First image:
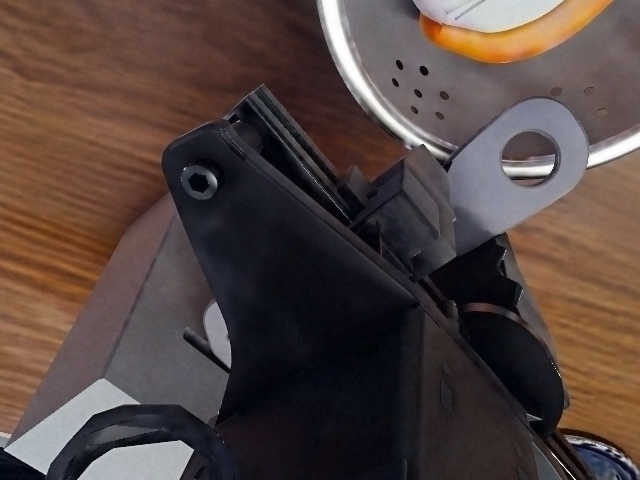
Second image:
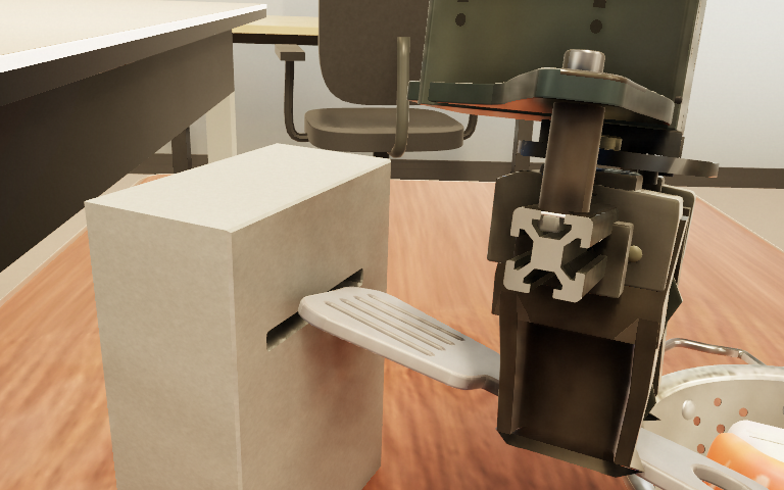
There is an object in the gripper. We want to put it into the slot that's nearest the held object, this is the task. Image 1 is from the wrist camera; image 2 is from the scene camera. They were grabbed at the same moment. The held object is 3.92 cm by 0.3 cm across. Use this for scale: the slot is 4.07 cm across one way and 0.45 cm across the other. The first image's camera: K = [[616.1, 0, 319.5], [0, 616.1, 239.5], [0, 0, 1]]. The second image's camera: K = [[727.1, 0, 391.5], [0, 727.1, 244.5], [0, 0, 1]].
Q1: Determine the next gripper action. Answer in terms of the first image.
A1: Tilt the object's back end 5 deg down in the image and 12 deg closer to the camera, pivoting on its leading end. Turn it 17 deg counterclockwise, as seen from its back end. Shift the object 2.8 mm farther from the camera. Then guide it straight in.
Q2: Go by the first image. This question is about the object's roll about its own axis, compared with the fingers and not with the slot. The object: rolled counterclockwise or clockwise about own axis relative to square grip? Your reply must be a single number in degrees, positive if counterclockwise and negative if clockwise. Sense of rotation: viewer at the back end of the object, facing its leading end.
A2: -5
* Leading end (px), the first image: (239, 379)
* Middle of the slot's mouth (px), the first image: (244, 378)
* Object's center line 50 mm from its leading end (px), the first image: (397, 257)
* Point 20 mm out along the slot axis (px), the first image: (302, 341)
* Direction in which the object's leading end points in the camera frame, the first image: [-0.77, 0.62, 0.18]
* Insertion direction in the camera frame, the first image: [-0.75, 0.54, 0.38]
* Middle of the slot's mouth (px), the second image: (320, 305)
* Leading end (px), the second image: (326, 294)
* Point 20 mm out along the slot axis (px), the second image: (402, 325)
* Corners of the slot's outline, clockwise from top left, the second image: (266, 332), (363, 267), (362, 284), (266, 353)
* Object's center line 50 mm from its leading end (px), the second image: (534, 397)
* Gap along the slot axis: 0.6 mm
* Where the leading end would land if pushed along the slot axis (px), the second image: (324, 293)
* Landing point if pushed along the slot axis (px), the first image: (237, 380)
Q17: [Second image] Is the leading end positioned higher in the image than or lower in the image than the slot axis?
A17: Higher
